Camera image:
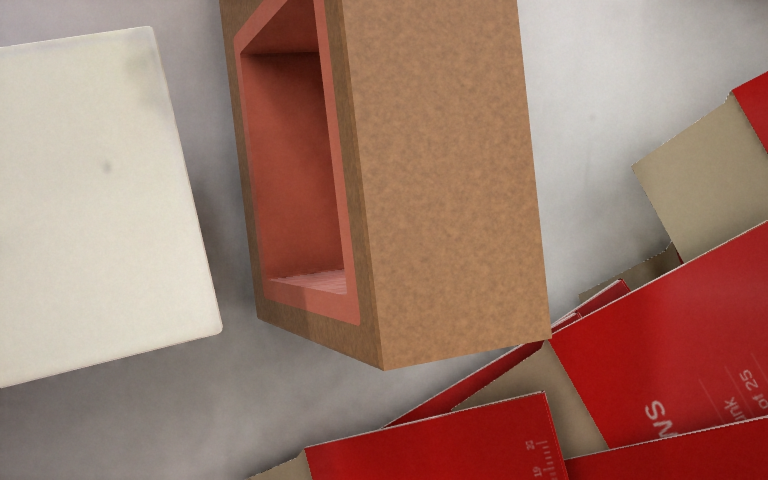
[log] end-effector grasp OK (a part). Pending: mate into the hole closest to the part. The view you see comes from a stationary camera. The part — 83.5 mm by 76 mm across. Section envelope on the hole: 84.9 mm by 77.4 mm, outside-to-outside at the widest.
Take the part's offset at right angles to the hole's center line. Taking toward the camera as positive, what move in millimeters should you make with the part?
10.5 mm
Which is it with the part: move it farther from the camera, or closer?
Move it closer to the camera, 10.5 mm.
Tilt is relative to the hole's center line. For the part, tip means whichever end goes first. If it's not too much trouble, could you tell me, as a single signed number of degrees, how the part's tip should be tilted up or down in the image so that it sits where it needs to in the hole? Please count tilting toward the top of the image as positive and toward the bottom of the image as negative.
-6°
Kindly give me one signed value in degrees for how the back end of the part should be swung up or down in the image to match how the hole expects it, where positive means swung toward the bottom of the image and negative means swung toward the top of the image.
-6°
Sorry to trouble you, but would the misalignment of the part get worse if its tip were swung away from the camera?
No
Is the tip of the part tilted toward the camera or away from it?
toward
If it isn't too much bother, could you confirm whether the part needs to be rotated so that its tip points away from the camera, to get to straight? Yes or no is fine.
Yes
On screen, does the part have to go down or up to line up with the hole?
Up
